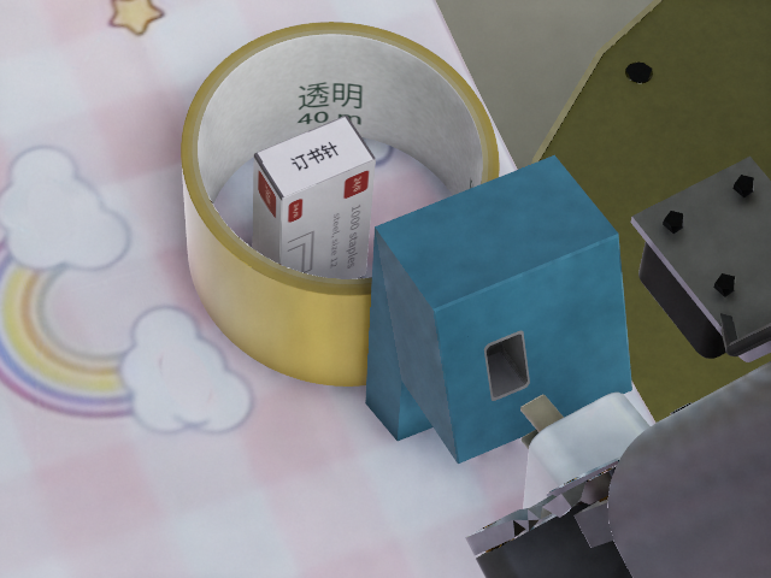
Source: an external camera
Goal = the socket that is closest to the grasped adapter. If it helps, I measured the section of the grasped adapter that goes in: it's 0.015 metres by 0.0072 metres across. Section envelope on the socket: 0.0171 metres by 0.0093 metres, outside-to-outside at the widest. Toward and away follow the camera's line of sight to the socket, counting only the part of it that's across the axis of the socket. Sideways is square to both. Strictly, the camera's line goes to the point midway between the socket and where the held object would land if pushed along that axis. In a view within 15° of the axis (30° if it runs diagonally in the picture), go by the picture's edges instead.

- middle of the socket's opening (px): (507, 366)
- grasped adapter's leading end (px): (531, 415)
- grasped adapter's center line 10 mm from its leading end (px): (555, 446)
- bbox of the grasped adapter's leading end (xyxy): [518, 392, 544, 439]
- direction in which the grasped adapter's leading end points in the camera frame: [-0.53, -0.69, 0.50]
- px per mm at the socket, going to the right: 4.3
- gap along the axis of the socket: 12 mm
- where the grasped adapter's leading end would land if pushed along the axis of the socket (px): (507, 383)
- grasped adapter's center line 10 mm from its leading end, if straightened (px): (550, 443)
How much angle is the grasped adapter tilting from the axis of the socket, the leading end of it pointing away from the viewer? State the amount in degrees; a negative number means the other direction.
-14
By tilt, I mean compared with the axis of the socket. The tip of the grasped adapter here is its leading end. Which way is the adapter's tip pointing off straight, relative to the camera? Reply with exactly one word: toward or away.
toward
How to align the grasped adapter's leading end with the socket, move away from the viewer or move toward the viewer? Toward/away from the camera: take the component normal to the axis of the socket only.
toward
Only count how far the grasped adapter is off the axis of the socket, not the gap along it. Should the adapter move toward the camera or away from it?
toward
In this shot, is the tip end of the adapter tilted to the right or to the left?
It's tilted to the left.
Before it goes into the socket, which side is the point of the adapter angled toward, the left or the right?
It's angled toward the left.
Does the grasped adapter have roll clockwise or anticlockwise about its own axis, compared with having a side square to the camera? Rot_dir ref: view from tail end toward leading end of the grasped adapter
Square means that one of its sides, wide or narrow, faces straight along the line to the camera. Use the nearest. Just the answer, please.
clockwise
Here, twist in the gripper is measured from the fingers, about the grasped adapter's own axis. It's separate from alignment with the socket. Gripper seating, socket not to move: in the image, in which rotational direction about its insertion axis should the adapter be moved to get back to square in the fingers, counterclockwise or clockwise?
Clockwise
